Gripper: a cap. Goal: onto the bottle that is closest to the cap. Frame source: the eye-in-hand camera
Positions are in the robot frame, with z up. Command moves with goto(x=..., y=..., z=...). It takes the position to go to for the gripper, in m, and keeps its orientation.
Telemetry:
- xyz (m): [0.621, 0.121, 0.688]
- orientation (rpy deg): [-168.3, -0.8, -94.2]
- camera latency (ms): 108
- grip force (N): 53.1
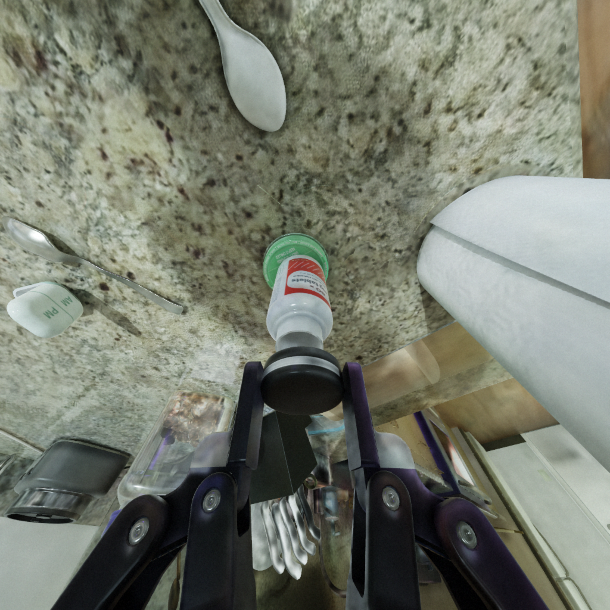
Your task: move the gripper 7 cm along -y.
goto(x=0.621, y=0.051, z=0.688)
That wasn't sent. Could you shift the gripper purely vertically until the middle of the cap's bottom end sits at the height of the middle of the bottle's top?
goto(x=0.621, y=0.121, z=0.663)
